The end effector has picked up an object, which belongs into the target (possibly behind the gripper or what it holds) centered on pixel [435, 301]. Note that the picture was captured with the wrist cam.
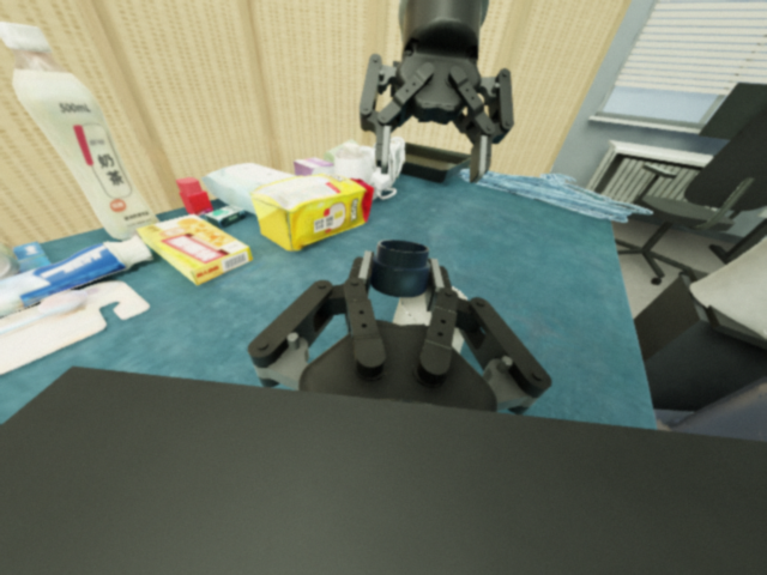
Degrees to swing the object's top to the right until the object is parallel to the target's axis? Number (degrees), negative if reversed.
3

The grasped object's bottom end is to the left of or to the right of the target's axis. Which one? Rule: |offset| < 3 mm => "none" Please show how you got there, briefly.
Leading end at (397, 286), target at (435, 301)
Gap along the axis ≈ 8.8 mm
Pushed straight in, it lands at (396, 295)
Its miss has a component of 39.9 px to the left
Scale that way ≈ 1.33 px/mm
Offset = 39.9 / 1.33 = 30.0 mm
So: left

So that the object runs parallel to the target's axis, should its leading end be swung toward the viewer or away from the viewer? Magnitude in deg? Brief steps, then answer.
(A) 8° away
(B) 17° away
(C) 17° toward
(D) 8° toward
Leading end at (397, 286)
30 mm back along its center line: (403, 247)
If it were straight, that would be at (403, 251)
The difference has a component of 6.6 px away from the viewer
At about 0.77 px/mm, that's 6.6 / 0.77 = 8.6 mm
Its top leans asin(8.6 / 30) = 17° that way, so its leading end points toward the viewer
So: B
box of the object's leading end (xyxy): [370, 276, 425, 298]
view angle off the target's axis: 50°
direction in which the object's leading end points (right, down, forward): [-0.11, 0.92, 0.39]
